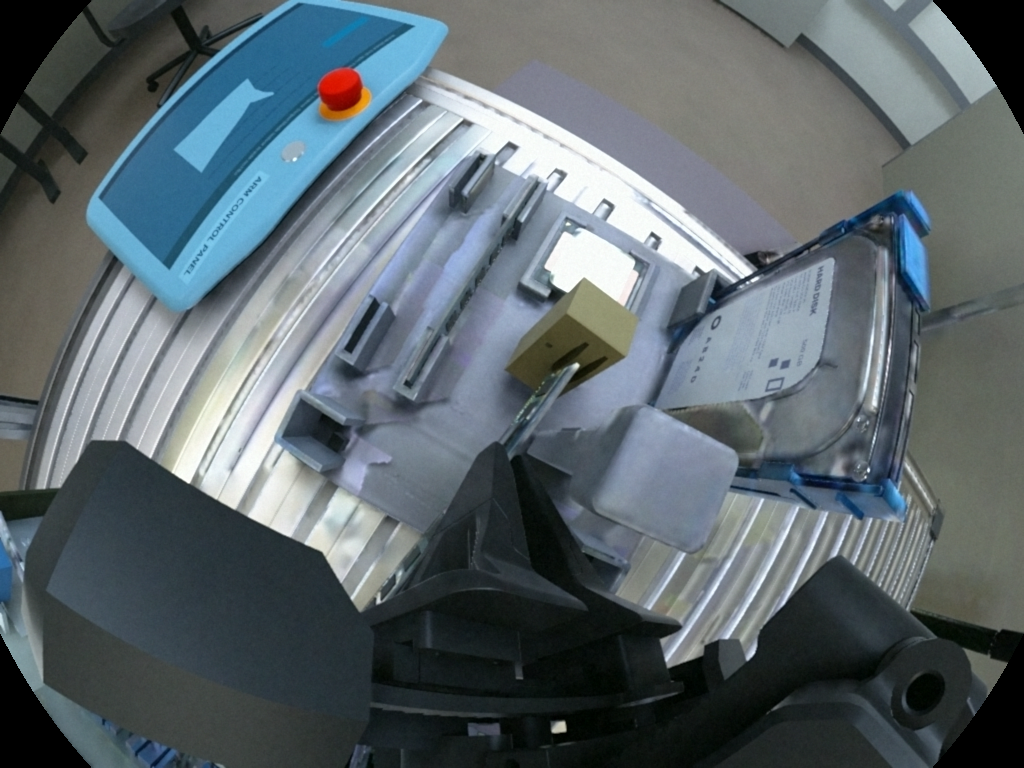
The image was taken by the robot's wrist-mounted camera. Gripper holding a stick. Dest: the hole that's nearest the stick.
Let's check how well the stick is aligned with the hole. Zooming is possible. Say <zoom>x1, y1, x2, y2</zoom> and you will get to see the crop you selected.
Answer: <zoom>320, 290, 680, 650</zoom>
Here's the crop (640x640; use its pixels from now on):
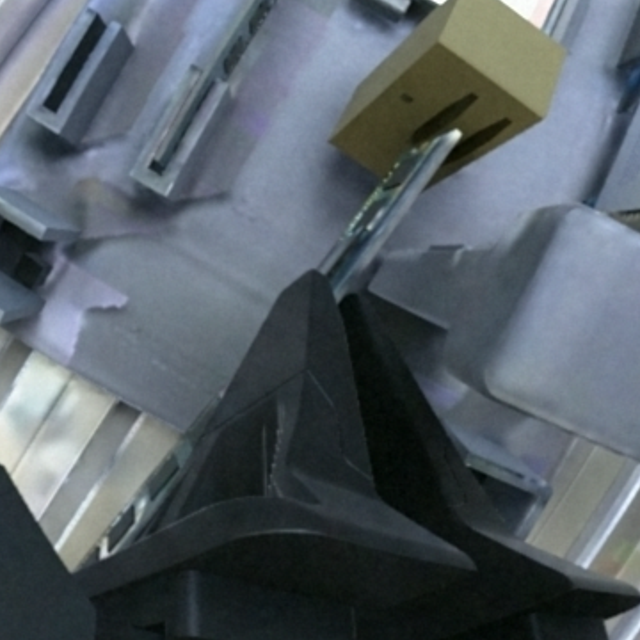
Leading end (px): (429, 144)
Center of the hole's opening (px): (439, 121)
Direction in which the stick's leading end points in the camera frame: [0.60, -0.74, 0.31]
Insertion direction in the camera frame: [0.40, -0.78, 0.48]

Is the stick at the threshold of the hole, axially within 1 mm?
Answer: No
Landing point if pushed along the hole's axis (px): (439, 122)

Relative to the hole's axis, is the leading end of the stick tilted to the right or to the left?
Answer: Right

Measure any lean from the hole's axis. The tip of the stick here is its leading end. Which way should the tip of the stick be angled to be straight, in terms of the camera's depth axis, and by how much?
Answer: Away from the camera, 9°

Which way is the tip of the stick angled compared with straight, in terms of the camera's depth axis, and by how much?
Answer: Toward the camera, 9°
